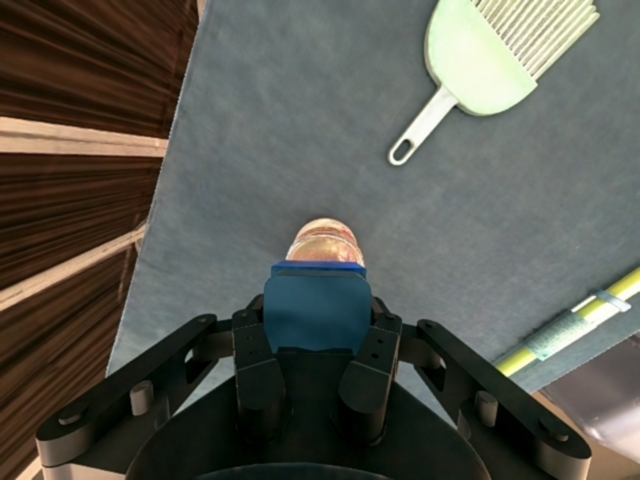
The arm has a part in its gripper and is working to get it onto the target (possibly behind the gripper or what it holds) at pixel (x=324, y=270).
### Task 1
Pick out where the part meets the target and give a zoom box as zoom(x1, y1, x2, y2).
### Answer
zoom(190, 140, 450, 400)
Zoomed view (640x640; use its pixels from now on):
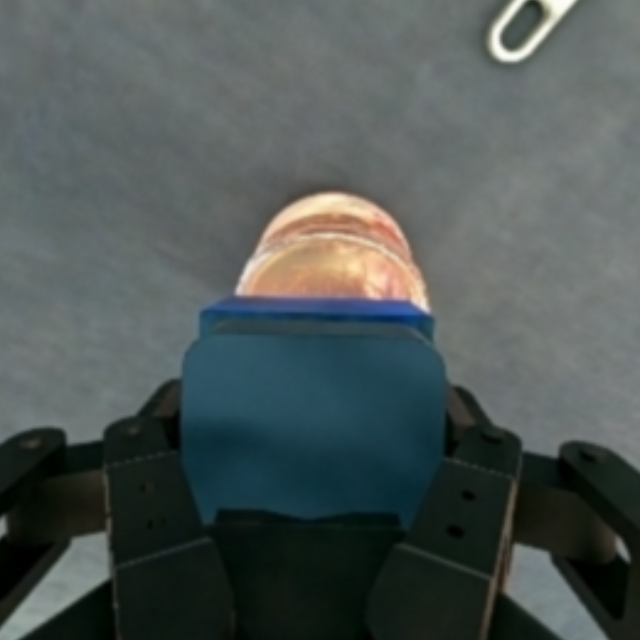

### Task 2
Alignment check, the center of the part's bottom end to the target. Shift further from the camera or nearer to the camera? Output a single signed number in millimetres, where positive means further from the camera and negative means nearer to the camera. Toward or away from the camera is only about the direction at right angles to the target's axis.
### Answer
-1.3

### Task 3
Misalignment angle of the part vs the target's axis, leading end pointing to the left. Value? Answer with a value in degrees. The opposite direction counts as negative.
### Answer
0

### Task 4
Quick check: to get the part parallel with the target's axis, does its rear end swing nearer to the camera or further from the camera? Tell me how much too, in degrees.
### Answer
22 degrees further

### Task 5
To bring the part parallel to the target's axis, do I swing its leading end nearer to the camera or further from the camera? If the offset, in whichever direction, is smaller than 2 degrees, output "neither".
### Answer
nearer
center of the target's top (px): [330, 322]
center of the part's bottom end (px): [317, 389]
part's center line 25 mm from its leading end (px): [315, 415]
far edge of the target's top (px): [326, 401]
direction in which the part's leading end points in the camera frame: [0.02, 0.00, 1.00]
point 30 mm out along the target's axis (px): [329, 365]
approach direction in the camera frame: [0.04, -0.38, 0.93]
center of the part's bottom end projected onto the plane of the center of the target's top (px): [321, 324]
